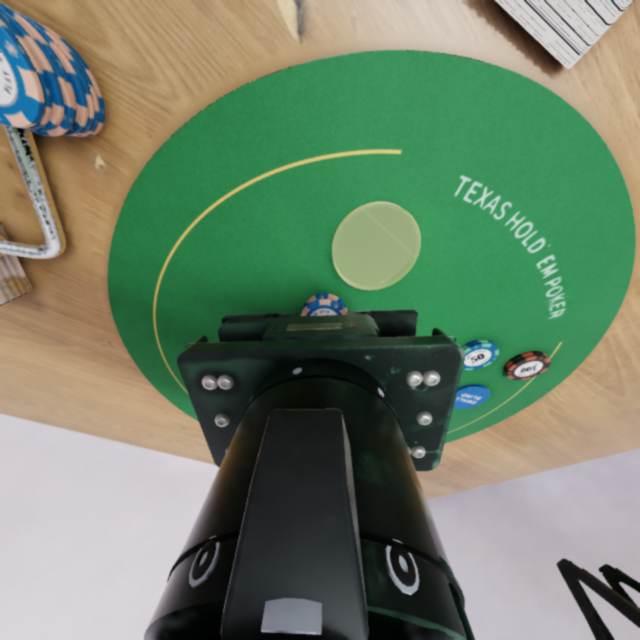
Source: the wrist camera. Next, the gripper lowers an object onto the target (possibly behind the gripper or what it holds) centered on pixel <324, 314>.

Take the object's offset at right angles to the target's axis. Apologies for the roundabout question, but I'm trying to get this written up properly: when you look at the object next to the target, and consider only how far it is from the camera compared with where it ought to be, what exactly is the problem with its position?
It's too close to the camera

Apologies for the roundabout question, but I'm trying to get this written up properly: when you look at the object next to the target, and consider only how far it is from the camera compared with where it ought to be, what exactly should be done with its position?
Move it farther from the camera

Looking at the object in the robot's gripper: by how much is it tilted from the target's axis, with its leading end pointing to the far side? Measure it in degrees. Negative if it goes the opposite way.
+7

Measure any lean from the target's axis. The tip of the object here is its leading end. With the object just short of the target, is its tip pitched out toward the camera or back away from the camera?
Back away from the camera

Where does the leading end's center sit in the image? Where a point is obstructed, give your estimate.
[324, 320]

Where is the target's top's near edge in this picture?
[324, 294]

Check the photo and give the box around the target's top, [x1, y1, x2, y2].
[302, 294, 346, 331]

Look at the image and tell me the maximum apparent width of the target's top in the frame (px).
45 px

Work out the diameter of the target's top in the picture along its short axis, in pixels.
36 px

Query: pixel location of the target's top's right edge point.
[347, 314]

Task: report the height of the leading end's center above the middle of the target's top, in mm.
13 mm

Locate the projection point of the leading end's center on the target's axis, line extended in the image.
[324, 323]

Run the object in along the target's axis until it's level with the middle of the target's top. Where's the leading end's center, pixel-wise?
[324, 311]
